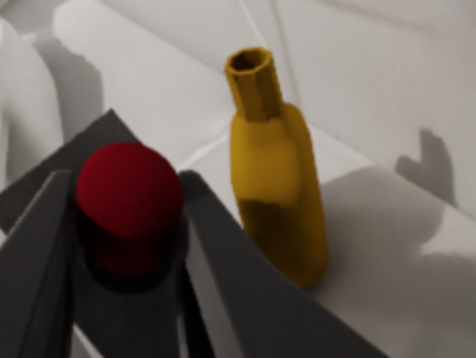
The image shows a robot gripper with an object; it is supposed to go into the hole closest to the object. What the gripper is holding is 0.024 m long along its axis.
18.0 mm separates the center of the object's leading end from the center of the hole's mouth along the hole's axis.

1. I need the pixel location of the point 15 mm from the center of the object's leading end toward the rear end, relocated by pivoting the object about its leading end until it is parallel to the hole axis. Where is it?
[122, 209]
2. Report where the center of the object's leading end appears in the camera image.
[125, 226]
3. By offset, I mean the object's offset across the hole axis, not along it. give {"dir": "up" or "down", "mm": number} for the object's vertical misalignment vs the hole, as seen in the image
{"dir": "up", "mm": 1}
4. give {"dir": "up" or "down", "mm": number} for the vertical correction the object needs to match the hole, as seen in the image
{"dir": "down", "mm": 1}
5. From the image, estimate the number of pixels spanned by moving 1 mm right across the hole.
5.0
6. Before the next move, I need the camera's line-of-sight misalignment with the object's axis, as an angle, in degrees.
14
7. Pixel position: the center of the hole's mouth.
[126, 247]
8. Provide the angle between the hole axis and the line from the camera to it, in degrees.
8
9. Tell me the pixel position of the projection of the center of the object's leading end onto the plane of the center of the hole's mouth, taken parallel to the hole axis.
[128, 241]
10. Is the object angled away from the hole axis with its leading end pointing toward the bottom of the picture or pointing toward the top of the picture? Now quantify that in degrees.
3 degrees down
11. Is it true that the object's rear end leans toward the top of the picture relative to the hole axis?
yes
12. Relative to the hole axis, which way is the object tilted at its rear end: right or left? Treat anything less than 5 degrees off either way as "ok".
right
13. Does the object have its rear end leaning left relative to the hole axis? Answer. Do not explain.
no
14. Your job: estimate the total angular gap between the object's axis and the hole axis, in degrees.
8
